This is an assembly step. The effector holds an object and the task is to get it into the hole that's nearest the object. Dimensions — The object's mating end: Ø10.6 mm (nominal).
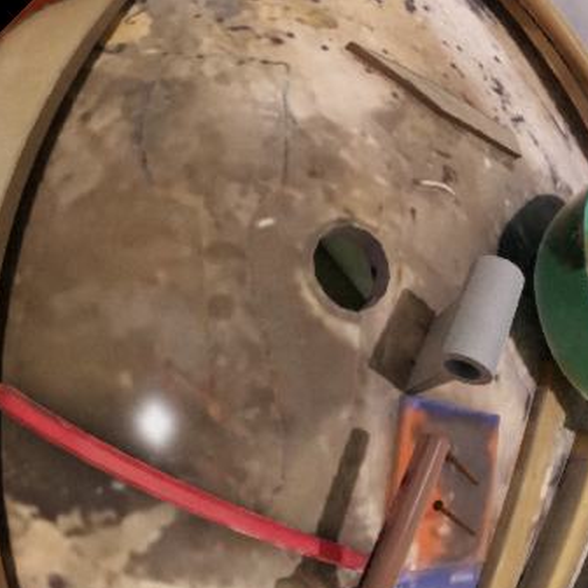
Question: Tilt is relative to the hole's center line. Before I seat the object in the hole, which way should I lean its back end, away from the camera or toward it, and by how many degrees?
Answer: Toward the camera, by 6 degrees.
